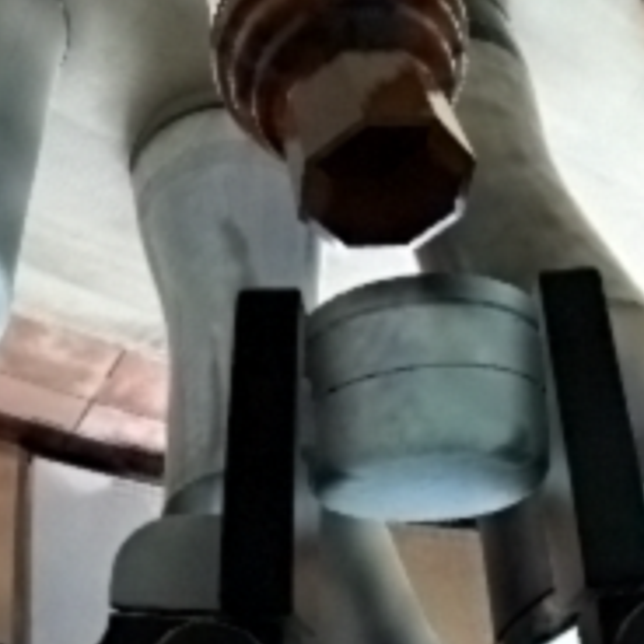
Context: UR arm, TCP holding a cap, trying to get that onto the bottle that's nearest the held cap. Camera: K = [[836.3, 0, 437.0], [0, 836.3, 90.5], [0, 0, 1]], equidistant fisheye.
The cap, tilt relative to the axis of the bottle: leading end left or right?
right
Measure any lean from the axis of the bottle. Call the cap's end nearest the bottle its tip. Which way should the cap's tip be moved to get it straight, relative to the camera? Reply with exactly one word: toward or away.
away
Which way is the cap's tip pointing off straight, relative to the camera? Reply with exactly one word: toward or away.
toward
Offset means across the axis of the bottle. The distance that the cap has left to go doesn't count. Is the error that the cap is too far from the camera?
Yes
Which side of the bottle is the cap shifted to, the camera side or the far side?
The far side, 8.1 mm.
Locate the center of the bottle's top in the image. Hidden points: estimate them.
[387, 189]
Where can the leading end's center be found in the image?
[421, 333]
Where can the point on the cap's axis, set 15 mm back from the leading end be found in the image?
[429, 449]
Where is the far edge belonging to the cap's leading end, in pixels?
[443, 380]
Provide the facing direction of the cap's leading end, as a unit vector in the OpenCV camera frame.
[-0.06, -0.72, 0.69]
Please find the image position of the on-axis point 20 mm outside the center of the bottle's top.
[424, 298]
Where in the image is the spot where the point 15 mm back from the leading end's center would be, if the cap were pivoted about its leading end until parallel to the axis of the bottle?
[454, 432]
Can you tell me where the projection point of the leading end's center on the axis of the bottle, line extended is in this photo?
[420, 286]
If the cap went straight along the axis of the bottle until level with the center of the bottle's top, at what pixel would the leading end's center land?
[389, 236]
